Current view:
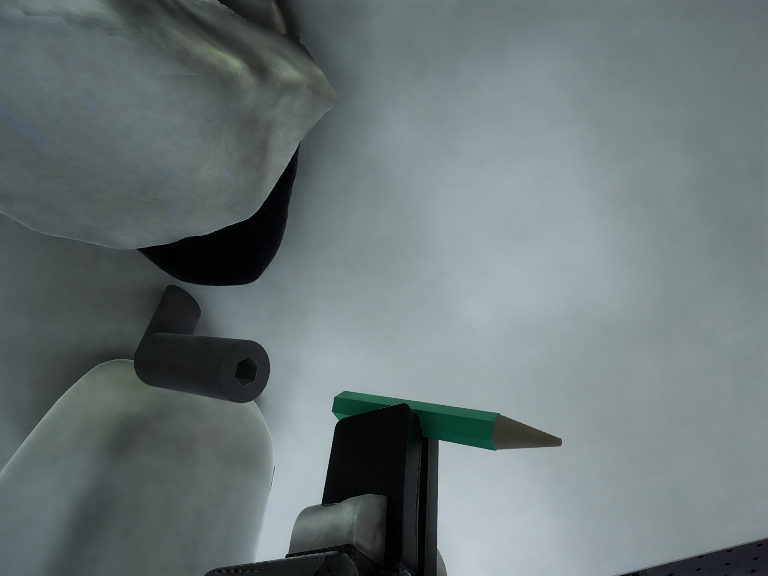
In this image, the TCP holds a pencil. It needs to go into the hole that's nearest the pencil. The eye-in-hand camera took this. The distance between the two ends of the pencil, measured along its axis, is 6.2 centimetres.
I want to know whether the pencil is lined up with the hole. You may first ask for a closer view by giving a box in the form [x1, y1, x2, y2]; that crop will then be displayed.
[160, 250, 400, 490]
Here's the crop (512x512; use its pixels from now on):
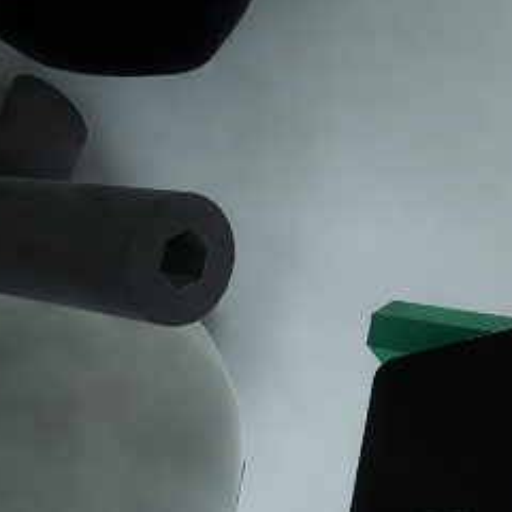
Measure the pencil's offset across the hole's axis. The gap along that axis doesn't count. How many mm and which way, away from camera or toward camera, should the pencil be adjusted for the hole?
7 mm toward the camera.
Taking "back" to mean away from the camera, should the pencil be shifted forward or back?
forward
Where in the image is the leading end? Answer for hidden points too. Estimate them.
(385, 331)
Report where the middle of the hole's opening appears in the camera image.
(184, 259)
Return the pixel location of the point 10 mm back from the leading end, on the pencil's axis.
(444, 341)
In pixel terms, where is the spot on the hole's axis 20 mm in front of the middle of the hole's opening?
(279, 272)
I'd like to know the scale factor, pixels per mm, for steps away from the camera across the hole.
5.4
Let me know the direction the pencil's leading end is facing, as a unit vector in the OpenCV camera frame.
[-0.80, 0.01, 0.60]
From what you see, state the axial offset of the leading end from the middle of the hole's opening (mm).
35 mm
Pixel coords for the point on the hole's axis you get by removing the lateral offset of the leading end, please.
(359, 284)
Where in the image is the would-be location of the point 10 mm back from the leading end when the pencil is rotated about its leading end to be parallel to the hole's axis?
(444, 341)
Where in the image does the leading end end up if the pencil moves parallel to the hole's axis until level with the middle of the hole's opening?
(211, 301)
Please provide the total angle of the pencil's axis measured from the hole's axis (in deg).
0°
